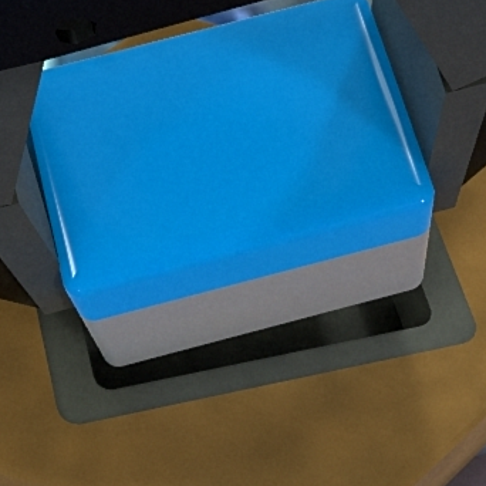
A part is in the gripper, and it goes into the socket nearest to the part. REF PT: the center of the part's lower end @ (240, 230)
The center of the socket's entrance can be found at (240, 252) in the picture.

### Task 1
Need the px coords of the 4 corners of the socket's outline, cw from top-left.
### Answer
(50, 184), (363, 131), (436, 323), (97, 392)
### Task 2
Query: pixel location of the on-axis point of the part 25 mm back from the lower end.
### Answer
(222, 140)
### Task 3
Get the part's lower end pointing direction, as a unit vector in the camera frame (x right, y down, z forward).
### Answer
[0.04, 0.30, 0.95]
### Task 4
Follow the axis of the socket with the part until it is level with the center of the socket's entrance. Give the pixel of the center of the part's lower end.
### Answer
(239, 251)
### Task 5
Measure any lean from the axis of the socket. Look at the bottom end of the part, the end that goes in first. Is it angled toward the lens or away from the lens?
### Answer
away
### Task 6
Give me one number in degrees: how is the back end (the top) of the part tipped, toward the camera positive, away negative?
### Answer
+7.1°
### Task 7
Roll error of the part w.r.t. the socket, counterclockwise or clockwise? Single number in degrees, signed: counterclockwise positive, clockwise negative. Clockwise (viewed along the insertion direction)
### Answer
-0.5
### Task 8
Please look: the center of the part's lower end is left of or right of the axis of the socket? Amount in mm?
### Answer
Left, 0.1 mm
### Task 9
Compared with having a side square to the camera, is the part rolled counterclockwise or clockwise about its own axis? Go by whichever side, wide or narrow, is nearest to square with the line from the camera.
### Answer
Counterclockwise
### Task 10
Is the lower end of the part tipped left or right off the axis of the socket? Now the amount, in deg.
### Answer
Right, 6.7 degrees
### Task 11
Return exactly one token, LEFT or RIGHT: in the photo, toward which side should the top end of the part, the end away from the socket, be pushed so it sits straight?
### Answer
RIGHT
